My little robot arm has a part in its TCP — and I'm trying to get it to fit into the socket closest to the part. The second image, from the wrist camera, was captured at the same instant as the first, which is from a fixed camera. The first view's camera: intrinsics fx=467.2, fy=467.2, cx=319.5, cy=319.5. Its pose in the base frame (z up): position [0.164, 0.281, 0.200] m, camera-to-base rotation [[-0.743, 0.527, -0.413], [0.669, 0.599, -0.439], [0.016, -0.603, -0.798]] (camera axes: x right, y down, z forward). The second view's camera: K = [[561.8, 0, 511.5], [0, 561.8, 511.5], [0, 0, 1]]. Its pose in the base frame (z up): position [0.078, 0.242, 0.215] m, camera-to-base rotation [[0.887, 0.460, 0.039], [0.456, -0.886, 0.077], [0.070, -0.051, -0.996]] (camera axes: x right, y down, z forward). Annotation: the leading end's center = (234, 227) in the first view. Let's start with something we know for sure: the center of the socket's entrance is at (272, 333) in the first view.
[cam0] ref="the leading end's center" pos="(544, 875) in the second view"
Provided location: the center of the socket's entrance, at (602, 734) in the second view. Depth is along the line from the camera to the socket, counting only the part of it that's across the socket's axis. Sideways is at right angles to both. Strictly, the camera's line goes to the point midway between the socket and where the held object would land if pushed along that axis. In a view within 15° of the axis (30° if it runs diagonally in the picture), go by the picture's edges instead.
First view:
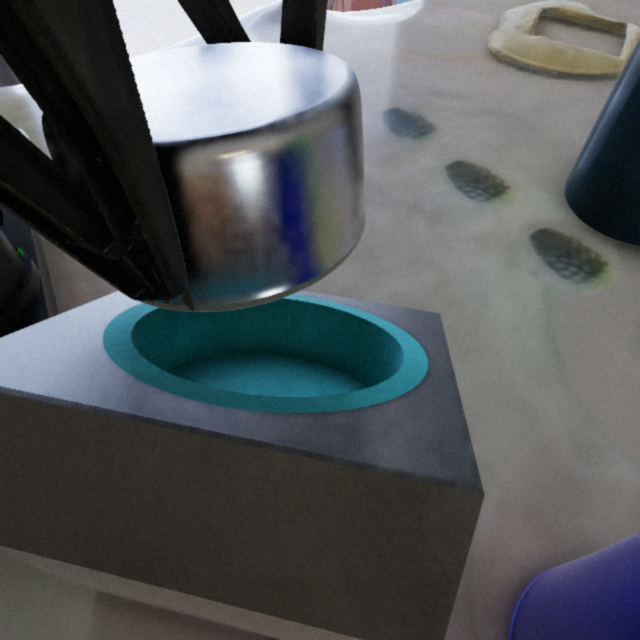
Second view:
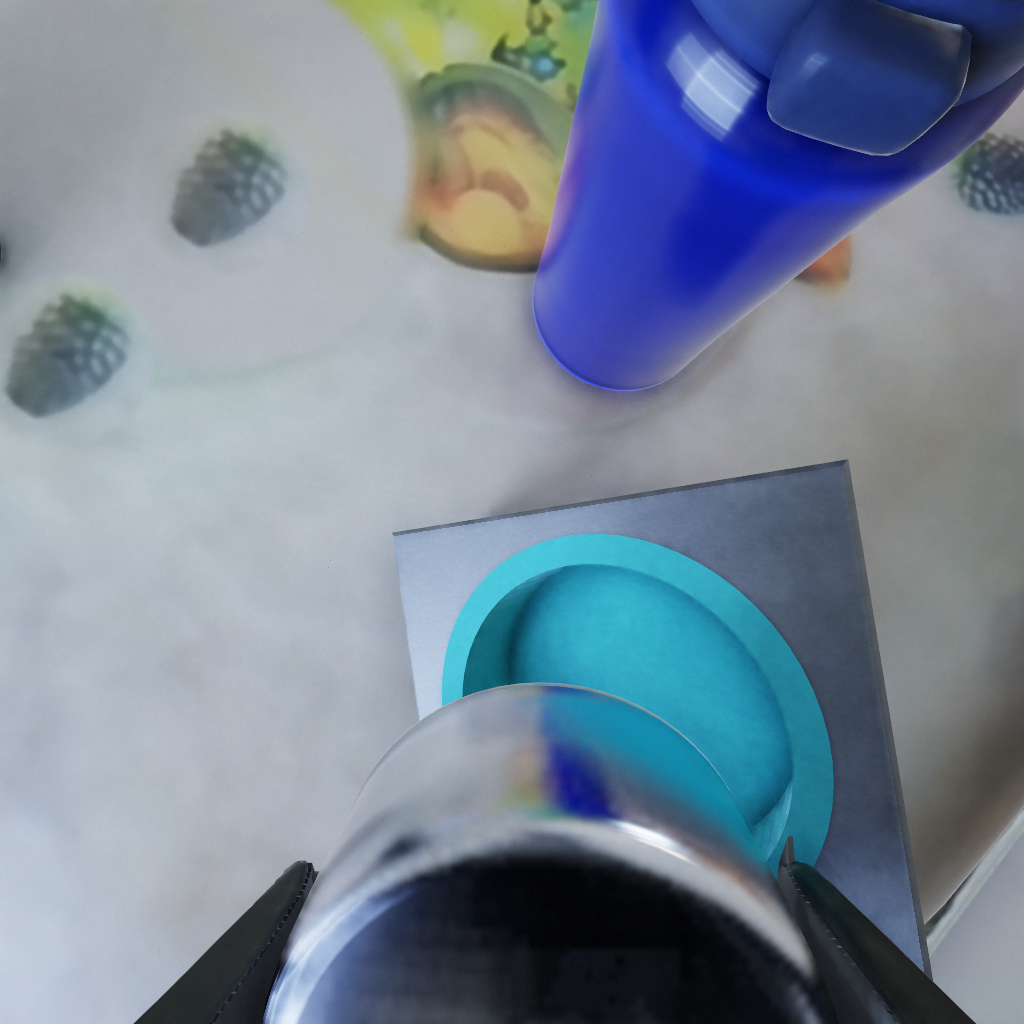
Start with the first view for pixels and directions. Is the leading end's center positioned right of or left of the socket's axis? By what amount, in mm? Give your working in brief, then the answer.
Leading end at (234, 227), socket at (272, 333)
Gap along the axis ≈ 27.3 mm
Pushed straight in, it lands at (227, 322)
Its miss has a component of 45.5 px left
Scale that way ≈ 3.57 px/mm
Offset = 45.5 / 3.57 = 12.7 mm
So: left, 12.7 mm
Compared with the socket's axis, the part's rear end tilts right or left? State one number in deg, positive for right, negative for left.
-12
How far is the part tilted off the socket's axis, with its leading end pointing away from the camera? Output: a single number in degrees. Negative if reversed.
+25
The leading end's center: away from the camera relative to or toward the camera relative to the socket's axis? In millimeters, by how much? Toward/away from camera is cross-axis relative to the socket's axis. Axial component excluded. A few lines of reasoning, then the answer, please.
The first view: leading end at (234, 227), socket at (272, 333)
The second view: leading end at (544, 875), socket at (602, 734)
Let g be the gap along the axis, d the offset away from the first view's camera, and s the offset to the right in the first view
s ≈ -12.8 mm
In the first view it looks 27.5 mm out along the axis: 0.94 g + 0.35 d + 0.02 s = 27.5
In the second view it looks 24.0 mm out along the axis: 0.53 g + 0.76 d - 0.37 s = 24.0
Solving: g = 27.1 mm, d = 6.4 mm
So: away, 6.4 mm
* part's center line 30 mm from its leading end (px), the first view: (209, 112)
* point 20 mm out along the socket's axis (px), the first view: (279, 263)
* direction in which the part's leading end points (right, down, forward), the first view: [0.06, 0.72, 0.69]
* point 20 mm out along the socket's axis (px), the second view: (562, 777)
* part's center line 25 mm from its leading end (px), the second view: (544, 1014)
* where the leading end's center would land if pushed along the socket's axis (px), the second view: (602, 798)
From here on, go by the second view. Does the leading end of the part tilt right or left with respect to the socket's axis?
left
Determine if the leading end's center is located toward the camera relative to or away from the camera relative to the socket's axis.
away
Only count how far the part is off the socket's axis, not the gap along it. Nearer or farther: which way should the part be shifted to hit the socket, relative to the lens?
Nearer
